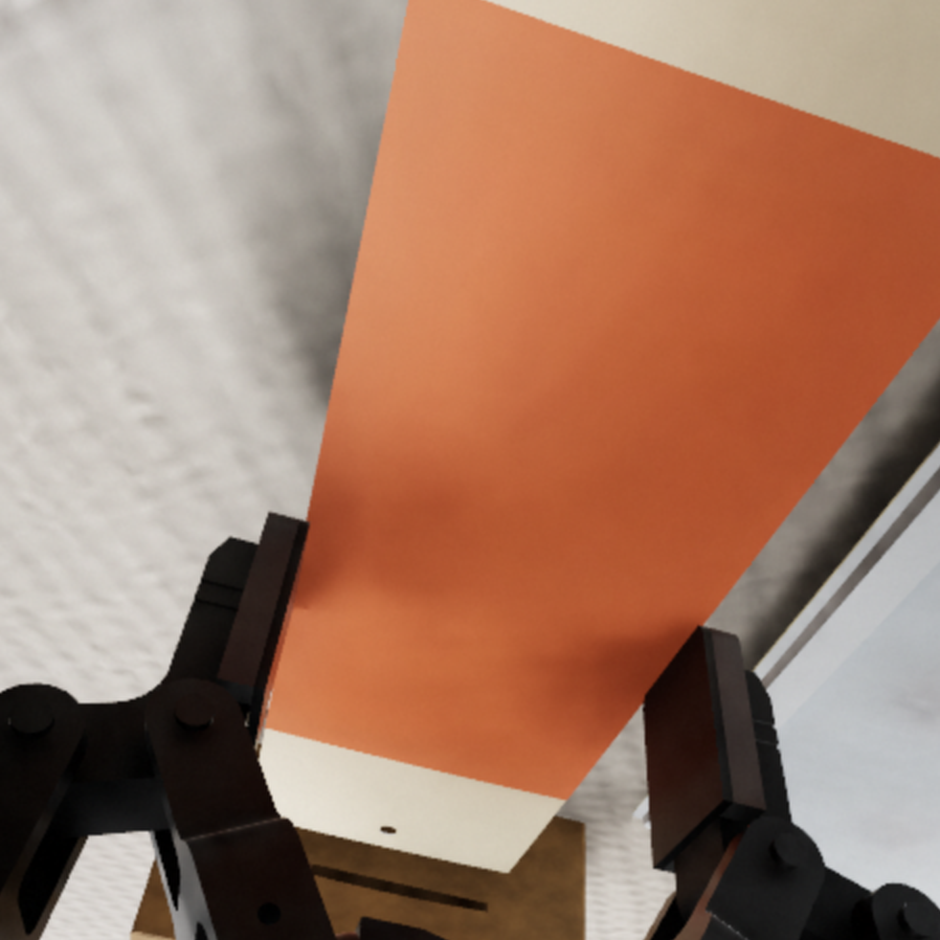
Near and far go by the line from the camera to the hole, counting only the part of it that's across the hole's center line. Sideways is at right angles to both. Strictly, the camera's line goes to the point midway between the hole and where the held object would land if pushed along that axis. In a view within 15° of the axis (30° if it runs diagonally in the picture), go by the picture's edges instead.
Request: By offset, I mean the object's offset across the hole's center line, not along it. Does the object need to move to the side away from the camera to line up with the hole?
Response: No

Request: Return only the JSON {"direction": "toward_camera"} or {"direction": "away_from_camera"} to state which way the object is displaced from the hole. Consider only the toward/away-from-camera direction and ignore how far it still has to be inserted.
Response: {"direction": "away_from_camera"}

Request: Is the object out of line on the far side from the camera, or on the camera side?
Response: On the far side from the camera, 3.0 mm.
